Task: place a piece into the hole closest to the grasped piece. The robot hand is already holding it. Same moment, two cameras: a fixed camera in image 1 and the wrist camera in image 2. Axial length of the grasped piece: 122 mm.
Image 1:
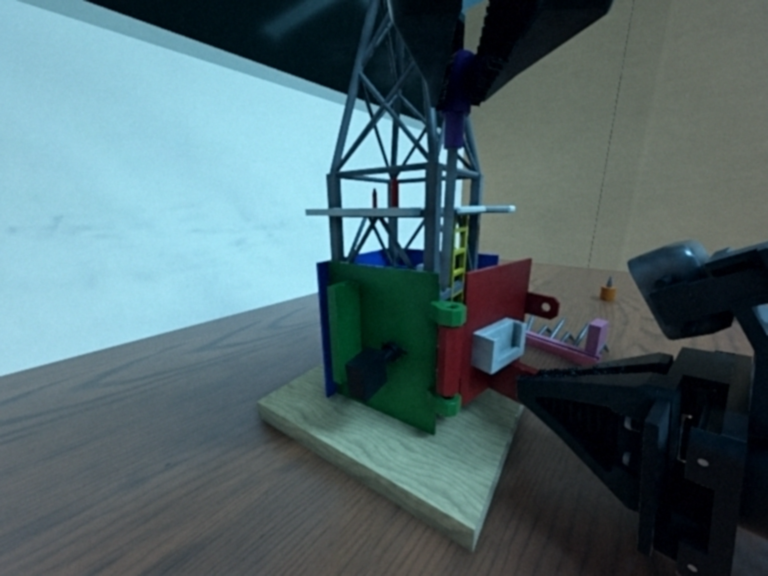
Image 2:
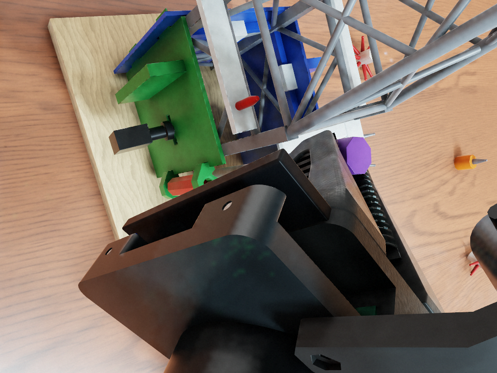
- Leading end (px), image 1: (443, 291)
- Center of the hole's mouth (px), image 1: (451, 306)
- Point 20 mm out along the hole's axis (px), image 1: (452, 273)
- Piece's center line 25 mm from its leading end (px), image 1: (446, 251)
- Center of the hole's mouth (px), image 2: (209, 182)
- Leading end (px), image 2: (213, 173)
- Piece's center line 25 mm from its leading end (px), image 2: (233, 171)
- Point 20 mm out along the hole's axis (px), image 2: (223, 180)
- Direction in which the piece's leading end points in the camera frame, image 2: [-0.56, 0.03, 0.83]
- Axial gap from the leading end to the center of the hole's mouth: 7.8 mm
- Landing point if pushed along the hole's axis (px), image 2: (207, 174)
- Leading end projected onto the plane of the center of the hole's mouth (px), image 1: (442, 304)

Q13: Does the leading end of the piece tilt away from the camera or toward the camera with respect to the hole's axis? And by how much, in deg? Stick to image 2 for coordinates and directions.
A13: Toward, 1°
